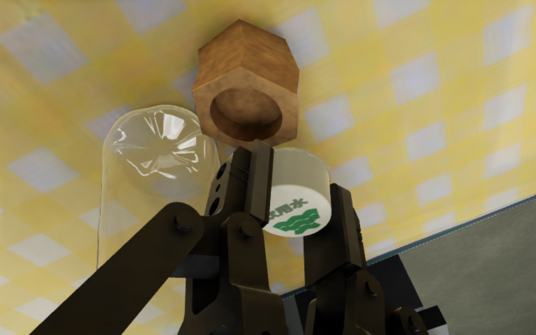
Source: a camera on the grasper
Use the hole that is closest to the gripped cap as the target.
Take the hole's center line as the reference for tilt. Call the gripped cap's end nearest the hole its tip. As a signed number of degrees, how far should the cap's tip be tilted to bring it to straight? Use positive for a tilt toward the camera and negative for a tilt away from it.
+4.0°
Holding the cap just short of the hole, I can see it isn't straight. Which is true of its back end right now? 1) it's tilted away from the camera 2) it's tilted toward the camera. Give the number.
2
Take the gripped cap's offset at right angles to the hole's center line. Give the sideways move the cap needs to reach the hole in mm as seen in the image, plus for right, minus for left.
-22.4 mm
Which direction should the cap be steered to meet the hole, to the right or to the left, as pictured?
It should be steered to the left.
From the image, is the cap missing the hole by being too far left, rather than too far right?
No
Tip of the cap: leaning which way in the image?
Left
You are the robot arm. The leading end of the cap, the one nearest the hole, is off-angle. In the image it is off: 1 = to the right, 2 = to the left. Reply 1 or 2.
2
